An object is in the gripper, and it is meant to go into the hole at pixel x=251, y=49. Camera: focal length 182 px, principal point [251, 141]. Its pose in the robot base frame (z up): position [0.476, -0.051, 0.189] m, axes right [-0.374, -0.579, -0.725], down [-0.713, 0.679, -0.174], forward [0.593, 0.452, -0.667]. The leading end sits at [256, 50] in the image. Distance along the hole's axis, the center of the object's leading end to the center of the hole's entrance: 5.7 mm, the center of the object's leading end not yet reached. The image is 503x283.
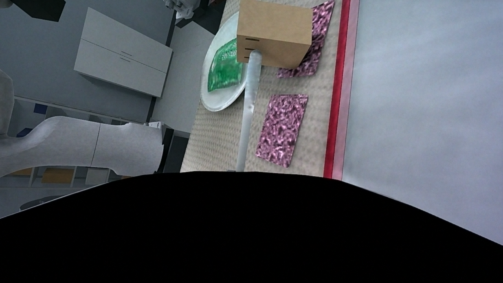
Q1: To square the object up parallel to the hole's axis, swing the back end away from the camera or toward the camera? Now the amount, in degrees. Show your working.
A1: If it were straight, the object would be seen about 54° from end-on
It's seen about 44° from end-on
Its back end leans 54 - 44 = 10° toward the camera, so its leading end points away from the camera
So: Away, 10°

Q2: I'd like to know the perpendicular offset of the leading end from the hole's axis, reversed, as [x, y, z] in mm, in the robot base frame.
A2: [6.5, 7.6, -0.8]

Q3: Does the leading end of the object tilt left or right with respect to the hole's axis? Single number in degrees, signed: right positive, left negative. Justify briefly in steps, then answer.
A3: Leading end at [256, 50]
50 mm back along its center line: [251, 91]
If it were straight, that would be at [252, 95]
The difference has a component of 2.0 px left
At about 1.04 px/mm, that's 2.0 / 1.04 = 1.9 mm
Its back end leans asin(1.9 / 50) = 2° that way, so its leading end points right
So: 2

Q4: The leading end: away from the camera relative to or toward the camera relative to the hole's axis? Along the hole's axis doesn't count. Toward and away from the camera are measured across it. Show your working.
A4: Leading end at [256, 50], hole at [251, 49]
Gap along the axis ≈ 5.7 mm
Pushed straight in, it lands at [257, 44]
Its miss has a component of 5.1 px toward the camera
Scale that way ≈ 0.63 px/mm
Offset = 5.1 / 0.63 = 8.1 mm
So: Toward

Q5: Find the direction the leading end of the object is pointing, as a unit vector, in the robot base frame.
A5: [0.82, -0.56, -0.14]

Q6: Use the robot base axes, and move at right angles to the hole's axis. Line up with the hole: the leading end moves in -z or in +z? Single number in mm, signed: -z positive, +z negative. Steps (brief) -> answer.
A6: Move right ≈ -5.9 mm, along [-0.42, -0.49, -0.76]
Move away from the camera ≈ 8.1 mm, along [0.49, 0.58, -0.65]
z: -5.9 × -0.76 + 8.1 × -0.65 = -0.8 mm
So: 0.8

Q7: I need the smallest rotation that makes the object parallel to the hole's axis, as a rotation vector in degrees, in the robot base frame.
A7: [-5, -6, -6]

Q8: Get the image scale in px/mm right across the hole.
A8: 0.9

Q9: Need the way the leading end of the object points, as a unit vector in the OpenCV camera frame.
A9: [0.12, -0.94, 0.33]

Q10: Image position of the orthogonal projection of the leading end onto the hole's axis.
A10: [250, 54]
